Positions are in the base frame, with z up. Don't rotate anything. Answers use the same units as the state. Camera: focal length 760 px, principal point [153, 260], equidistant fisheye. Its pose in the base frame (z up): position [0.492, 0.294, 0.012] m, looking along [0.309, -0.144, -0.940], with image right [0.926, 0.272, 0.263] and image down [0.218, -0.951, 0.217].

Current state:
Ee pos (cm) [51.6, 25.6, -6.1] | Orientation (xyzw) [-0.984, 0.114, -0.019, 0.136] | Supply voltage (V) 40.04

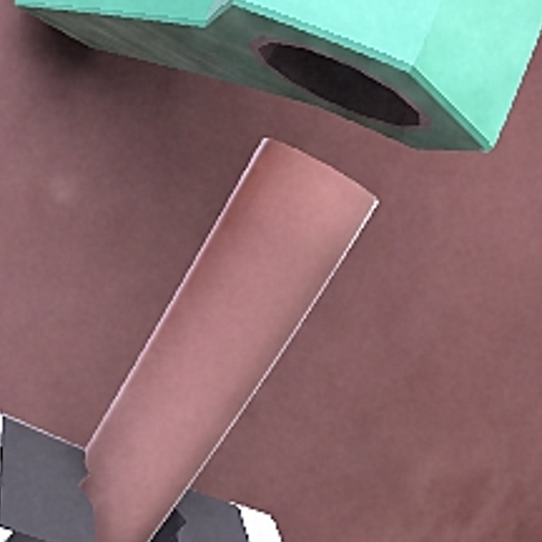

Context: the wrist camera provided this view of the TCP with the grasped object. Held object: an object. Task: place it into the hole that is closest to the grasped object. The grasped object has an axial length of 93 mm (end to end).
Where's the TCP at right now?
[51.6, 25.6, -6.1]
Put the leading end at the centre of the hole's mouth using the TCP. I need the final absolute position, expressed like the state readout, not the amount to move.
[51.7, 26.4, -6.5]
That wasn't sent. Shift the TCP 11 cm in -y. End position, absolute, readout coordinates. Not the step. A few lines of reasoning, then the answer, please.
Now at [51.6, 25.6, -6.1]
Move by [0.0, -11.0, 0.0]
x: 51.6 + 0.0 = 51.6
y: 25.6 - 11.0 = 14.6
z: -6.1 + 0.0 = -6.1
Final answer: [51.6, 14.6, -6.1]
